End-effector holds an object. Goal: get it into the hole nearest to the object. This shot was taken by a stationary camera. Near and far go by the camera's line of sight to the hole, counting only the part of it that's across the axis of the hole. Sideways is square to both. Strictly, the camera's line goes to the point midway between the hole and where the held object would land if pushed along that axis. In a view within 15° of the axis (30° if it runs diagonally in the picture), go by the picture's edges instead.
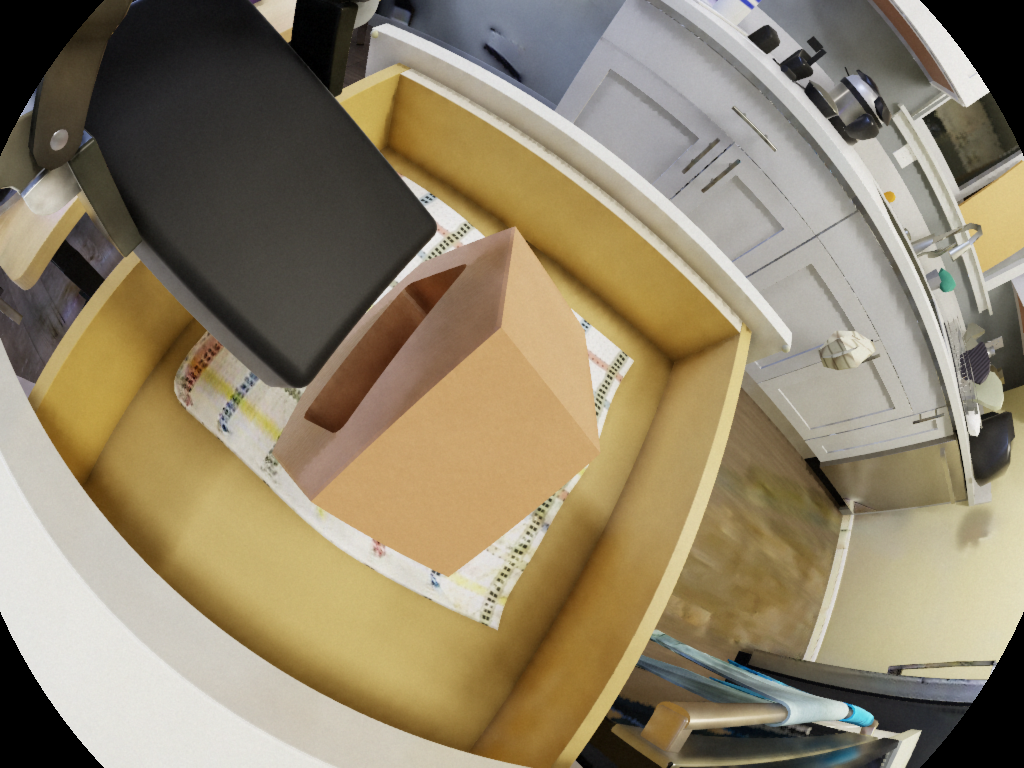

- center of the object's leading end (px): (352, 309)
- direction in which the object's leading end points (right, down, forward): [0.54, 0.62, 0.57]
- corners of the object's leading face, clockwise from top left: (383, 260), (443, 229), (307, 392), (276, 389)
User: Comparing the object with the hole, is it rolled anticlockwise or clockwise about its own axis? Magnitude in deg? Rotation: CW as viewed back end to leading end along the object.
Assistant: anticlockwise, 3 degrees
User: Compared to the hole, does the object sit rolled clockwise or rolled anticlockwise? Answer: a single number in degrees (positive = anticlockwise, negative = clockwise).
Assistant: 3
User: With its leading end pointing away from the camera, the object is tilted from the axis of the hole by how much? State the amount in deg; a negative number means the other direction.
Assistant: 1
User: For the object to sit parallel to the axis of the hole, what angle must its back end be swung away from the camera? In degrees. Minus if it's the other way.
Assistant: 1
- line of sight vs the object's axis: 79 degrees
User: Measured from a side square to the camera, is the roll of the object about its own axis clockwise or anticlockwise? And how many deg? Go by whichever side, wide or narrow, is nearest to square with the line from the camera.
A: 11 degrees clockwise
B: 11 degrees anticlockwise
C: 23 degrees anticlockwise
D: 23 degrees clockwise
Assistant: C
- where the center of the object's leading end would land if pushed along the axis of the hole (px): (382, 339)
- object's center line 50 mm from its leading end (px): (257, 207)
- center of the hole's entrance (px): (378, 341)
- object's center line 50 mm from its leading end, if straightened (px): (257, 208)
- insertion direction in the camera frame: [0.55, 0.63, 0.56]
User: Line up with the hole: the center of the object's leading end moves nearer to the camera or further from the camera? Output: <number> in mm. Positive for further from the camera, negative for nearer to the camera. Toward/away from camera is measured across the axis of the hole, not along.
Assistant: 1.8
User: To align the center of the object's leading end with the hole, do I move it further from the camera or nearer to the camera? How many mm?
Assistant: further, 1.8 mm
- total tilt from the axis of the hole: 1 degree
